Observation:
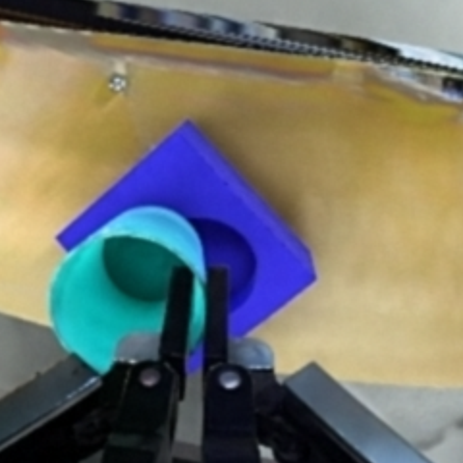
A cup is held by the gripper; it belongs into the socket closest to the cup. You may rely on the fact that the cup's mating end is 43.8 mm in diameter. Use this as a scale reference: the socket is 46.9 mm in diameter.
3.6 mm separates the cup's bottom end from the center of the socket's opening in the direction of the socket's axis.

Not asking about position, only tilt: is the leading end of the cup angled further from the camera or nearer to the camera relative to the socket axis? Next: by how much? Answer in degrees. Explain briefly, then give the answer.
Leading end at (151, 255)
50 mm back along its center line: (130, 291)
If it were straight, that would be at (123, 306)
The difference has a component of 16.1 px nearer to the camera
At about 2.66 px/mm, that's 16.1 / 2.66 = 6.1 mm
Its rear end leans asin(6.1 / 50) = 7° that way, so its leading end points further from the camera
So: 7° further
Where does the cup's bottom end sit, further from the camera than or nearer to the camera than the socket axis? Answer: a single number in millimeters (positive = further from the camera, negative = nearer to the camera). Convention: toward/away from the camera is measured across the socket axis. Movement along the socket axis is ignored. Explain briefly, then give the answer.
Leading end at (151, 255), socket at (200, 271)
Gap along the axis ≈ 3.6 mm
Pushed straight in, it lands at (152, 252)
Its miss has a component of 0.6 px nearer to the camera
Scale that way ≈ 2.21 px/mm
Offset = 0.6 / 2.21 = 0.3 mm
So: -0.3
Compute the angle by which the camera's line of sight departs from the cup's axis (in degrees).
16
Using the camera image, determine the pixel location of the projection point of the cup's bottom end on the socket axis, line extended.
(199, 274)
